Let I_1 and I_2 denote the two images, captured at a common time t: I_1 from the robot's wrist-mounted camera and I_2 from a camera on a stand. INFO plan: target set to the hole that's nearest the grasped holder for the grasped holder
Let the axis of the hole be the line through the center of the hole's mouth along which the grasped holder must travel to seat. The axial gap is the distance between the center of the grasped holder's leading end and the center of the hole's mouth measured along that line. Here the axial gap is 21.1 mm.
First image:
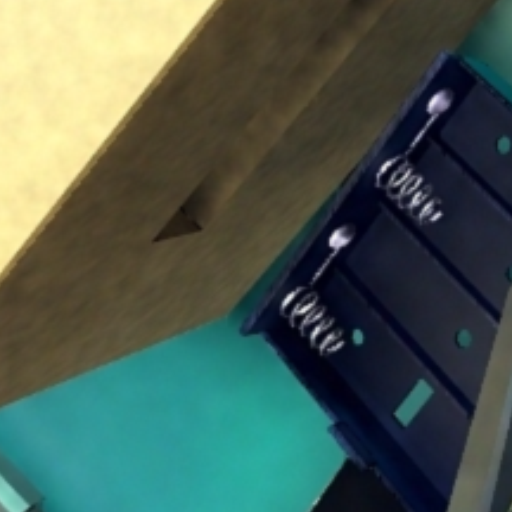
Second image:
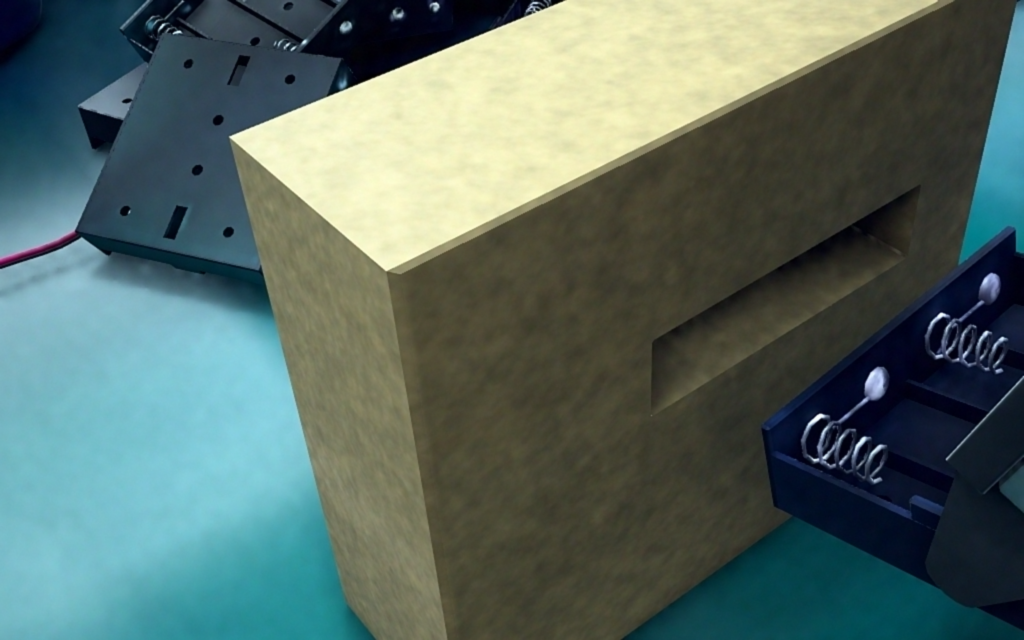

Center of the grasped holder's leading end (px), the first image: [358, 193]
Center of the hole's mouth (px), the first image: [280, 112]
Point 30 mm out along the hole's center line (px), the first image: [395, 228]
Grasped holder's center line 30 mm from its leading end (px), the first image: [471, 311]
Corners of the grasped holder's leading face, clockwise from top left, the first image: [438, 45], [483, 59], [290, 320], [234, 328]
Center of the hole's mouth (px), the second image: [791, 295]
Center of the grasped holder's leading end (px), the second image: [892, 356]
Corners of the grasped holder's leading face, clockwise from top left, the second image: [755, 422], [1003, 223], [1005, 302], [768, 505]
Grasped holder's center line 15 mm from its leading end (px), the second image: [979, 387]
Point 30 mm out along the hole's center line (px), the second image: [939, 388]
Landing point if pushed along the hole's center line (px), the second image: [791, 293]
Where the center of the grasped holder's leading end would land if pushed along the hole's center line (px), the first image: [278, 112]
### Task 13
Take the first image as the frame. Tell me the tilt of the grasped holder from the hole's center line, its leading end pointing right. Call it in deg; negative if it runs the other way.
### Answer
+1
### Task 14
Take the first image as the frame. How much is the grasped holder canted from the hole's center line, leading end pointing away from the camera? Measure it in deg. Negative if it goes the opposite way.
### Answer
+13
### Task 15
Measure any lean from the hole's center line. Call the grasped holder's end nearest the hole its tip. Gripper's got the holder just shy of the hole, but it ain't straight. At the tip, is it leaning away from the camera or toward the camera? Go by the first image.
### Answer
Away
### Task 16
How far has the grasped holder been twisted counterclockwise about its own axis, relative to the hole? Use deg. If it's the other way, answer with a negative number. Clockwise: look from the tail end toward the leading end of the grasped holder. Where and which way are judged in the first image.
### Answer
+2
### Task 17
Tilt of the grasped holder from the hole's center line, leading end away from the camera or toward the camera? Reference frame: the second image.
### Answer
Away
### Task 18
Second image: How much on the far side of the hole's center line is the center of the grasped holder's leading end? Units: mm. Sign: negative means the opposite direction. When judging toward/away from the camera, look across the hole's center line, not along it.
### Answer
-0.4
